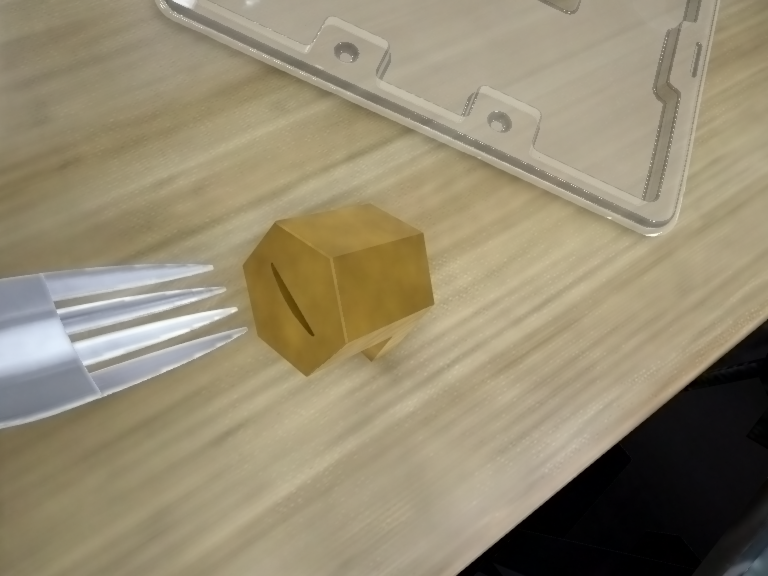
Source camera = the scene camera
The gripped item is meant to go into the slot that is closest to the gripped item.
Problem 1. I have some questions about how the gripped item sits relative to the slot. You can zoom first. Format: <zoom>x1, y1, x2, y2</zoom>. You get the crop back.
<zoom>30, 70, 420, 460</zoom>
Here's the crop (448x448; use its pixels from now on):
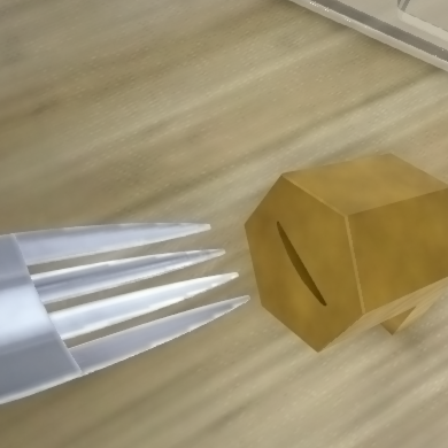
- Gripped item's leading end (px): (231, 261)

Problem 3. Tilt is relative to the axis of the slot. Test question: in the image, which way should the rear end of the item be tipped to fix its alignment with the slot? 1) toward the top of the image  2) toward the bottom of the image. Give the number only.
2

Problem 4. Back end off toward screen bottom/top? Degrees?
Toward screen top, 2°
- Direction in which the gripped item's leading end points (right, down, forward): [0.61, -0.19, 0.77]
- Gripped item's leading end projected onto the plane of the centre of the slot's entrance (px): (307, 239)
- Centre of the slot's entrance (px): (298, 265)

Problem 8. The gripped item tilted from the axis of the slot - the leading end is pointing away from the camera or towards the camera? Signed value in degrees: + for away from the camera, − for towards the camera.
+3

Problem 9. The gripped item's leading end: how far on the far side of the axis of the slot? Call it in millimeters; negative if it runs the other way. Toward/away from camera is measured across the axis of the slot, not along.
-6.1

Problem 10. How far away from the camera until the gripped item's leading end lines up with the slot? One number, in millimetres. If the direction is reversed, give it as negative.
+6.1
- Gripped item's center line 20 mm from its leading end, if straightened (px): (136, 289)

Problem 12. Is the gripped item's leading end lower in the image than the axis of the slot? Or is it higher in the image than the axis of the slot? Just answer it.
Higher

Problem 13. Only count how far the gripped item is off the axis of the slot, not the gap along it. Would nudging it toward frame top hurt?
Yes
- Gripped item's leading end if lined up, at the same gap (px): (224, 290)
